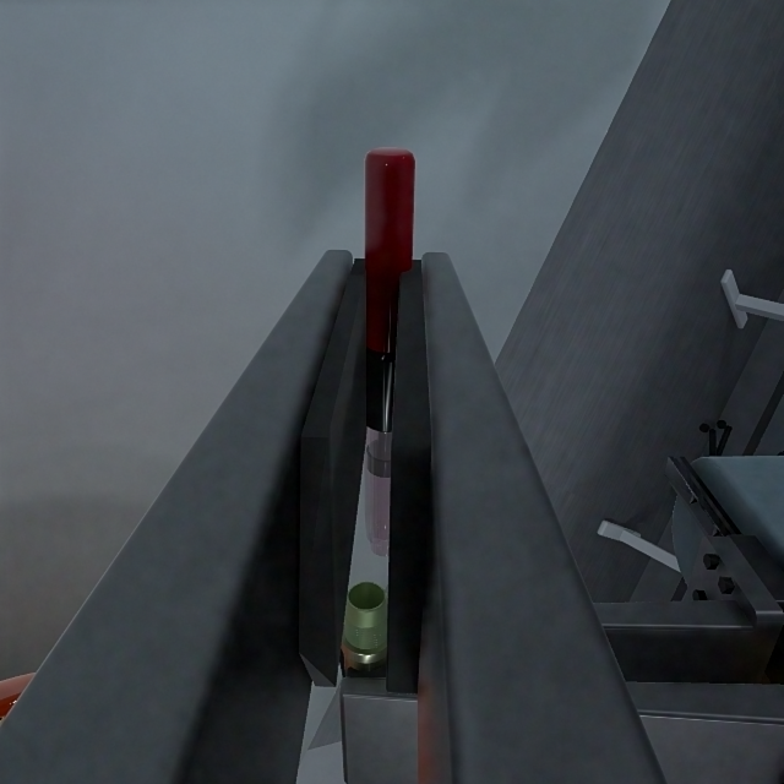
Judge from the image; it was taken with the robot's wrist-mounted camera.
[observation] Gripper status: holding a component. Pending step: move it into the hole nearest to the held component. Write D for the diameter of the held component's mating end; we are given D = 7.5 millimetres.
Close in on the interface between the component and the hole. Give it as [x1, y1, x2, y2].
[230, 350, 510, 630]
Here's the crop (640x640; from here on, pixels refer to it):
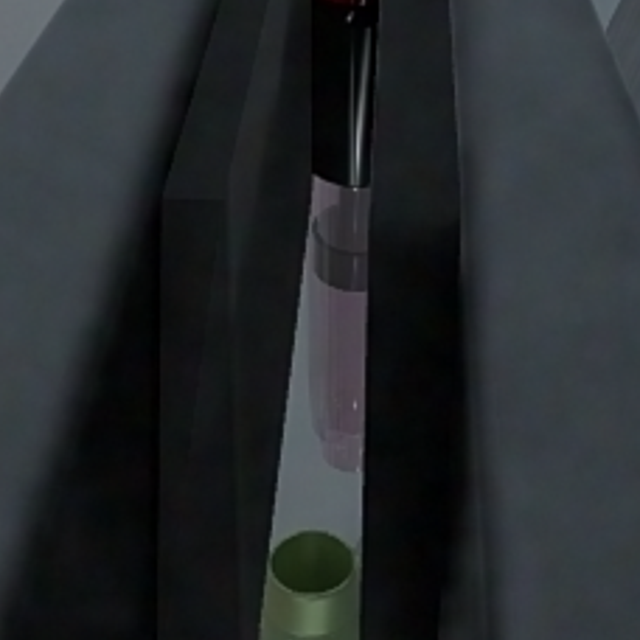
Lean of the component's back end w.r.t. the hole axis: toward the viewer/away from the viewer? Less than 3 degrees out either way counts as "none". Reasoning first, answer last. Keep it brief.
If it were straight, the component would be seen about 49° from end-on
It's seen about 43° from end-on
Its back end leans 49 - 43 = 6° toward the viewer, so its leading end points away from the viewer
Final answer: Toward
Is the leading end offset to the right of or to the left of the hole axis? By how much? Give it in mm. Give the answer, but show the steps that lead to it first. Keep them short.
Leading end at (353, 447), hole at (311, 562)
Gap along the axis ≈ 13.2 mm
Pushed straight in, it lands at (352, 565)
Its miss has a component of 40.3 px to the right
Scale that way ≈ 11.49 px/mm
Offset = 40.3 / 11.49 = 3.5 mm
Final answer: 3.5 mm right
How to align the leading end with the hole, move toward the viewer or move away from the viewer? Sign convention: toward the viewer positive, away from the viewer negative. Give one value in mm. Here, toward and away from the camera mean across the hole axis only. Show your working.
Leading end at (353, 447), hole at (311, 562)
Gap along the axis ≈ 13.2 mm
Pushed straight in, it lands at (352, 565)
Its miss has a component of 3.8 px toward the viewer
Scale that way ≈ 8.58 px/mm
Offset = 3.8 / 8.58 = 0.4 mm
Final answer: -0.4
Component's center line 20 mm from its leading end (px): (355, 259)
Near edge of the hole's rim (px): (311, 594)
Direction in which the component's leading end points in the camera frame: [-0.02, 0.84, 0.54]
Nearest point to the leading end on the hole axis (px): (311, 444)
